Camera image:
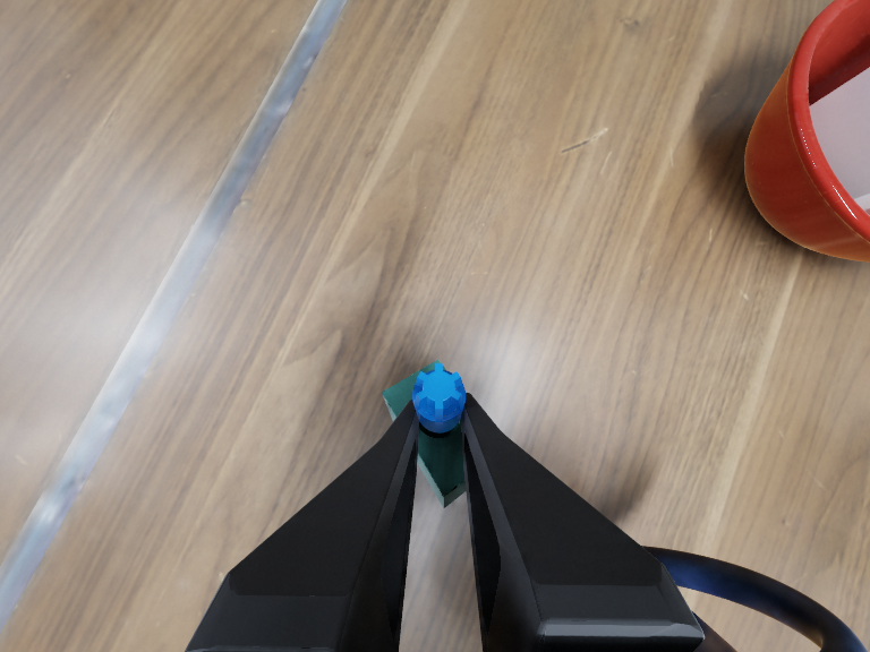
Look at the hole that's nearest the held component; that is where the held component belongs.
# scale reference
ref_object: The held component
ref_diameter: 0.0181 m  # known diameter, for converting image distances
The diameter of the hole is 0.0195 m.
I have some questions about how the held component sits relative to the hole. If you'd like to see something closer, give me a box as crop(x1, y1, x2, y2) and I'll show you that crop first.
crop(370, 310, 530, 470)
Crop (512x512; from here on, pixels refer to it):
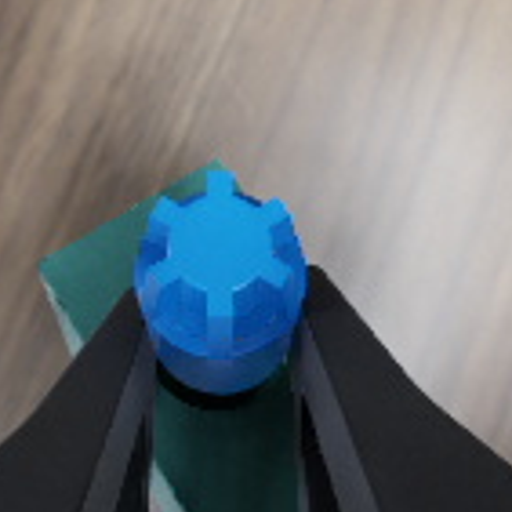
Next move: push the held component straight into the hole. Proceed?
No. Swing the held component's tail end 7° away from the viewer, pivoting on its leading end. Shift the held component 0.5 mm to the left and 2.6 mm away from the viewer. Then push it straight in.
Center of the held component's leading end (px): (220, 319)
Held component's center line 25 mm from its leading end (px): (219, 253)
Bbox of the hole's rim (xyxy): [146, 270, 289, 411]
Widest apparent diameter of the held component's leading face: 145 px
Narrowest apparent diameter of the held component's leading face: 143 px
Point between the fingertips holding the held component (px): (222, 314)
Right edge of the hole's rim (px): (288, 335)
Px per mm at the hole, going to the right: 7.3
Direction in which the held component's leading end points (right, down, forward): [0.02, 0.52, 0.86]
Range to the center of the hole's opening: 13.2 cm
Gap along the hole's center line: 12.9 mm
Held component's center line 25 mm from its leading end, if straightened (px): (217, 226)
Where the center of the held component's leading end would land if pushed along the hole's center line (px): (221, 356)
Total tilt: 7°
